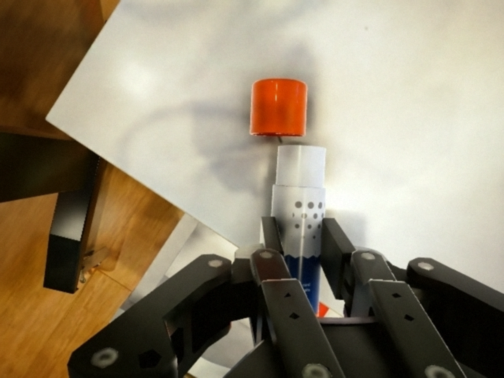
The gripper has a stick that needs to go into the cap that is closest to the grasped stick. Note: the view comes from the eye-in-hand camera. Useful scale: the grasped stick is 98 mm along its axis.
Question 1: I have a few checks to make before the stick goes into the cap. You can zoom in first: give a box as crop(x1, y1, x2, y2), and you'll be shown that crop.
crop(180, 100, 420, 340)
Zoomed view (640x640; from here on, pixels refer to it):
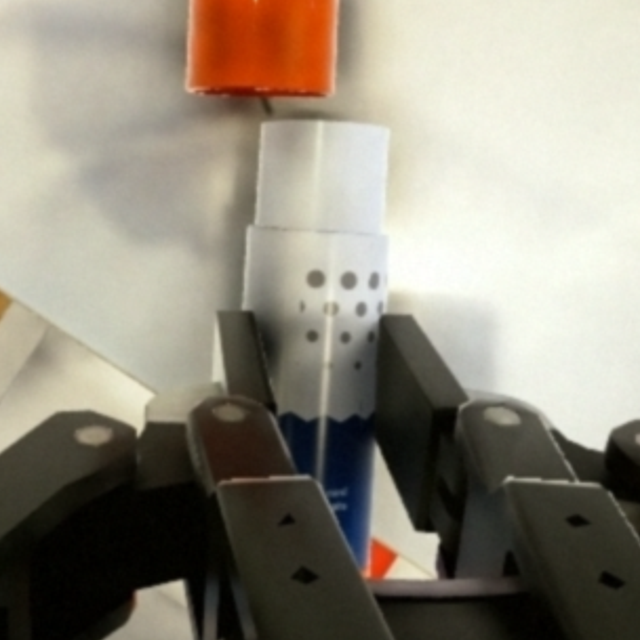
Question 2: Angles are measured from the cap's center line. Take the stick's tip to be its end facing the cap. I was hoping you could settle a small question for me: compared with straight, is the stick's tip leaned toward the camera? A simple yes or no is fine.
No
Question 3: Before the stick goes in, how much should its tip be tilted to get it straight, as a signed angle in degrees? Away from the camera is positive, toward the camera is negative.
-4°
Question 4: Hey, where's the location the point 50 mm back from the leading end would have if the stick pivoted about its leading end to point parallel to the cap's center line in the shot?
(311, 388)
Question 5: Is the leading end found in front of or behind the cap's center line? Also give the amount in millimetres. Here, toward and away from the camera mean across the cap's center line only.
Can't tell exactly from this view: somewhere between 2.0 mm in front and 22.0 mm behind. I'd look again from closer, or from another side.
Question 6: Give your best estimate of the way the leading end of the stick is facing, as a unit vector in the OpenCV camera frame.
[0.06, -1.00, -0.03]
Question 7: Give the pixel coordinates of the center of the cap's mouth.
(259, 93)
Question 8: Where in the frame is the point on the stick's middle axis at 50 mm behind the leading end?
(308, 392)
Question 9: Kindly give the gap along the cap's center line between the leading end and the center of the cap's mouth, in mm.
5.7 mm
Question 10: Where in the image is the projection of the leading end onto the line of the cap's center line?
(258, 124)
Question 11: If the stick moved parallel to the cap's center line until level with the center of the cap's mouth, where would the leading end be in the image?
(326, 96)
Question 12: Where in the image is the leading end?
(324, 127)
